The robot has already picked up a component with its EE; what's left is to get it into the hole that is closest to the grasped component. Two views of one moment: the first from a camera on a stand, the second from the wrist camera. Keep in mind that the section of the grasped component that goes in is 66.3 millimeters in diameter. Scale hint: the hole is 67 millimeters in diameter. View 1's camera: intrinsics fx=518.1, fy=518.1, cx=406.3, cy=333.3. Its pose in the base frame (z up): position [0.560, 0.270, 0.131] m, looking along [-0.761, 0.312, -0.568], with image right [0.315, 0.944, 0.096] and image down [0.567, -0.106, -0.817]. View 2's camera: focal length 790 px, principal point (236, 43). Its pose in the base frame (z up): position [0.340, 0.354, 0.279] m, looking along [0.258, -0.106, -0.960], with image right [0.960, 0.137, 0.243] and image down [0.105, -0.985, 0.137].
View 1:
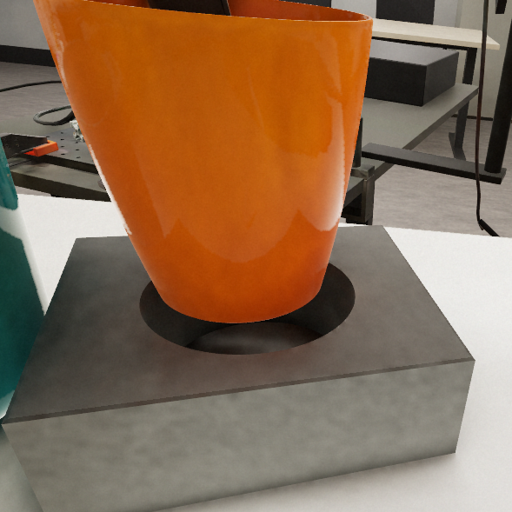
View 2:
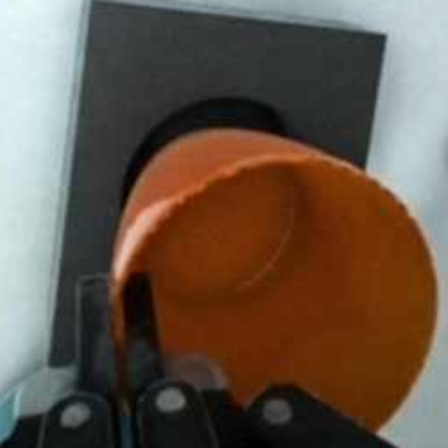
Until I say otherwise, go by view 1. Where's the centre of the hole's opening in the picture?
(252, 292)

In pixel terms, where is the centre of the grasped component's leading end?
(243, 282)

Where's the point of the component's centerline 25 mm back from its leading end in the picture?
(236, 210)

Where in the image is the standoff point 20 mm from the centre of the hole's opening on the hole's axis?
(247, 236)

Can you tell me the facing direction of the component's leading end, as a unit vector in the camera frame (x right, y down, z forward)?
[-0.09, 0.82, 0.56]

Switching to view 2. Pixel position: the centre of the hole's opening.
(224, 198)

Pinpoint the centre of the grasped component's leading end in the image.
(210, 206)

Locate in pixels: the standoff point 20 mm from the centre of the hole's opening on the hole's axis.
(239, 220)

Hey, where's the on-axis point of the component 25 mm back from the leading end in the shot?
(228, 235)

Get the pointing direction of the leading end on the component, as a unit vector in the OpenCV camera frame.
[-0.24, -0.14, 0.96]

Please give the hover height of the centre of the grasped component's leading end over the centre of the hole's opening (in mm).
1

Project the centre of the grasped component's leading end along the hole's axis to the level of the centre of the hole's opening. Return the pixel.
(209, 205)

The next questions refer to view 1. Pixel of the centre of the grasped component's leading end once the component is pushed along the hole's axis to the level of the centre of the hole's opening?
(243, 286)

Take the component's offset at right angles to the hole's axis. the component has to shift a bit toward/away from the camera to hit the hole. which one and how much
toward, 4 mm

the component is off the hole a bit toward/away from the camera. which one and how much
away, 4 mm

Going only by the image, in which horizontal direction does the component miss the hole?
Leftward

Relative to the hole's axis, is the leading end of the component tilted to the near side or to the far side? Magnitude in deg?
0 degrees

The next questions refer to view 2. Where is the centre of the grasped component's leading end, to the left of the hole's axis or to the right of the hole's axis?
Left
